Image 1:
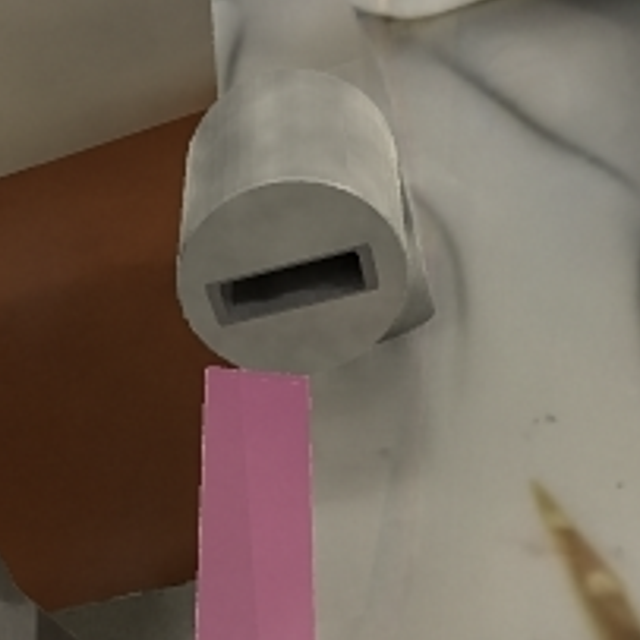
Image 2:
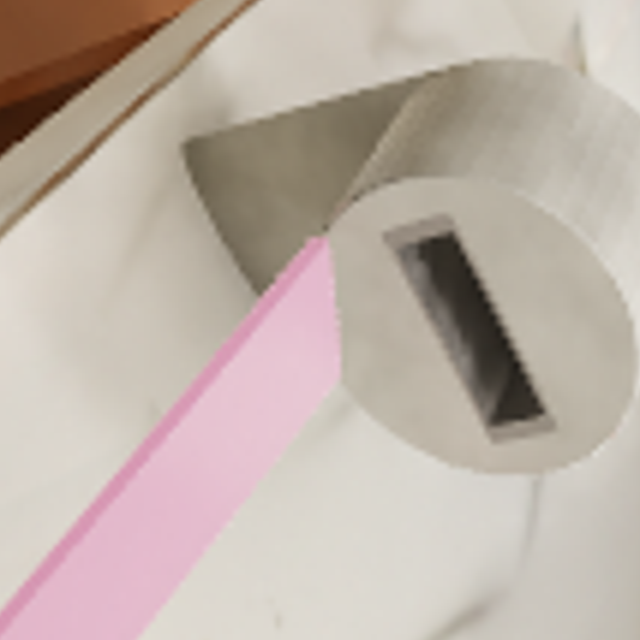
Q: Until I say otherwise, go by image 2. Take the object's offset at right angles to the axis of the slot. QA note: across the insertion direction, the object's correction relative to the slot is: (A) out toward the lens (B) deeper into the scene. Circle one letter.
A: A
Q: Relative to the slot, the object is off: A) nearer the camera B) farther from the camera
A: B
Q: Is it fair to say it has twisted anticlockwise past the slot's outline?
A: No
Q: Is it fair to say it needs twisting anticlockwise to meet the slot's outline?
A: Yes
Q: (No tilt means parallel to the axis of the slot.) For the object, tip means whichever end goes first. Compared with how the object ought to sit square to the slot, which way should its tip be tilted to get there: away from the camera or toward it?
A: Away from the camera
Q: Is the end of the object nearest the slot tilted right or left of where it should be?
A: right
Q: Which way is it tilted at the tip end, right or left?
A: right
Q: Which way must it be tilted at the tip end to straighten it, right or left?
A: left
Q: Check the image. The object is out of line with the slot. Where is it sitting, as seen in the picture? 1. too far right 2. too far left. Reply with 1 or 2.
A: 2
